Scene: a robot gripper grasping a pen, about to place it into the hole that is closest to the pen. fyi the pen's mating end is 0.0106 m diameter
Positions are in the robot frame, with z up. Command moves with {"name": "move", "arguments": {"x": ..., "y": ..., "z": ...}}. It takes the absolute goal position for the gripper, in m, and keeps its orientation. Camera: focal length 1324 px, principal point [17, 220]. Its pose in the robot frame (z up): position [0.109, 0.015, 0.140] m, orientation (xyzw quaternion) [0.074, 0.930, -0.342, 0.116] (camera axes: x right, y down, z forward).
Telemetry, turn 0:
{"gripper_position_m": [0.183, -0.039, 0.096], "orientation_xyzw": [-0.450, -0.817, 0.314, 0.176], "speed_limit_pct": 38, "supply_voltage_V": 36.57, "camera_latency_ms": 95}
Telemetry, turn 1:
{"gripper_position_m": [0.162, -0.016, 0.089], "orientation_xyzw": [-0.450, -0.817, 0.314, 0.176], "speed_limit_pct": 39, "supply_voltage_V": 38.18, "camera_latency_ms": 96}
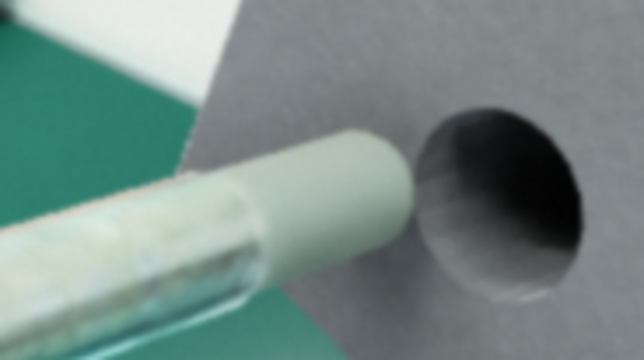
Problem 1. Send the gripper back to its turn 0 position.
{"name": "move", "arguments": {"x": 0.183, "y": -0.039, "z": 0.096}}

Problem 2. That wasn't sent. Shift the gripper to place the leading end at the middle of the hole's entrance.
{"name": "move", "arguments": {"x": 0.154, "y": -0.011, "z": 0.089}}
